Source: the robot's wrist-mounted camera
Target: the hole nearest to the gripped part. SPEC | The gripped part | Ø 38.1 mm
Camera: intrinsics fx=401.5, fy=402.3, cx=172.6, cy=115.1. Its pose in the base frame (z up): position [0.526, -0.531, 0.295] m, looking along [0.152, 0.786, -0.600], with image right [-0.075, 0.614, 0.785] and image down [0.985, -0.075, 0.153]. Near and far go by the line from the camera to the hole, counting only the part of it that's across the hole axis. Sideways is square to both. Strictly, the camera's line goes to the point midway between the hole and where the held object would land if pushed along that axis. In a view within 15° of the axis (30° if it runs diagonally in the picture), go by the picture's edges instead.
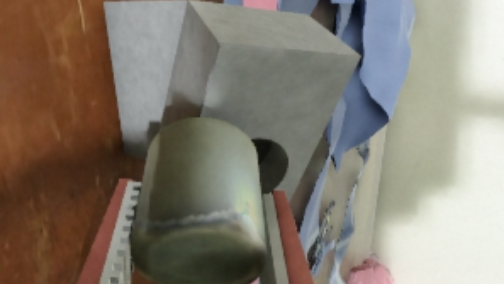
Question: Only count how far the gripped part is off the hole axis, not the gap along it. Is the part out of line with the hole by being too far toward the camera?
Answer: Yes

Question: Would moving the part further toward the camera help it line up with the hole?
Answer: No

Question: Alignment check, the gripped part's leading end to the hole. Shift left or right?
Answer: Right

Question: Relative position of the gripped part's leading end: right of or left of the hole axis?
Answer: Left

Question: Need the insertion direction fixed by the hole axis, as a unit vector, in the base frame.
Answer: [-0.42, 0.53, -0.73]

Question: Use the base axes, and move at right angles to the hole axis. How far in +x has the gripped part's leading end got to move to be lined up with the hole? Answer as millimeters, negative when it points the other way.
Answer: 18

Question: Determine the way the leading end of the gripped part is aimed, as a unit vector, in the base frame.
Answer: [-0.51, 0.71, -0.49]

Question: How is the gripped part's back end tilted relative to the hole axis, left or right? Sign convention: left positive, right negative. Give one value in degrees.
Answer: 18

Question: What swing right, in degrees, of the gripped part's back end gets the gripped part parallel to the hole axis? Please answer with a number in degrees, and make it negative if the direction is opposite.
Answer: 18
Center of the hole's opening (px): (245, 175)
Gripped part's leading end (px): (201, 156)
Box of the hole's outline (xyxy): [200, 138, 288, 207]
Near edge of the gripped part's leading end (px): (182, 117)
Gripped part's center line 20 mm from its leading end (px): (199, 202)
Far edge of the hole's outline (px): (256, 201)
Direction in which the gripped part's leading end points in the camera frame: [0.09, -0.63, 0.77]
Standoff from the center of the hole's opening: 11 mm
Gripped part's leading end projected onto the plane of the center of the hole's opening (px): (193, 137)
